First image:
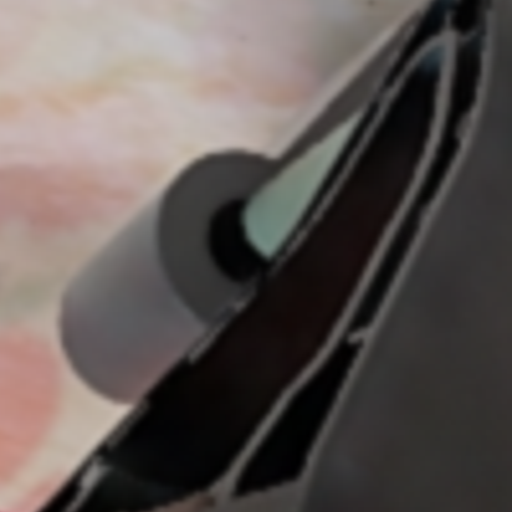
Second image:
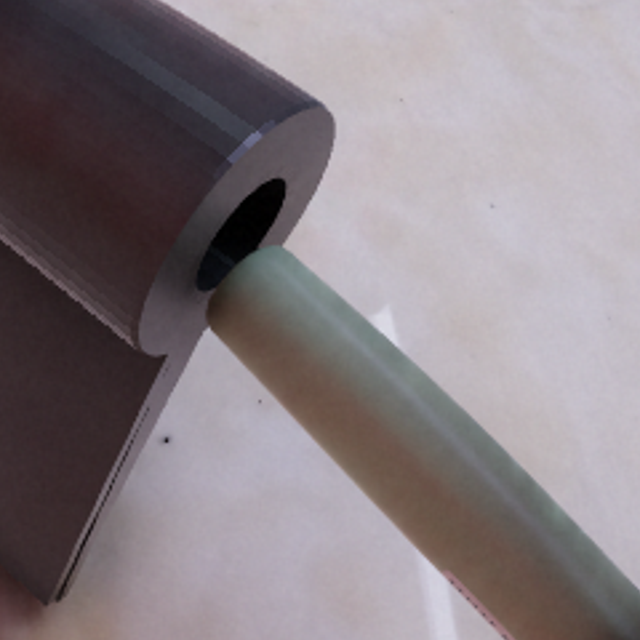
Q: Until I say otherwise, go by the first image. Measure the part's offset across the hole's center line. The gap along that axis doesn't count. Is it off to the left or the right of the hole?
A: right
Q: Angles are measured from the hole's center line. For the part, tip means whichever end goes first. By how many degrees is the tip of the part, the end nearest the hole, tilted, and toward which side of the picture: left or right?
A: 6° to the left
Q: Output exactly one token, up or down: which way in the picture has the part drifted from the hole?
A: up
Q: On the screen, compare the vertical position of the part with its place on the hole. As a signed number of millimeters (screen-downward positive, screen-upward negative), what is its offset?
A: -2 mm
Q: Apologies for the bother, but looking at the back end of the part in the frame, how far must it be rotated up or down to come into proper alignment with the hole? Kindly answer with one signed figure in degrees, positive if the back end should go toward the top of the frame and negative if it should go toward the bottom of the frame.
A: -3°
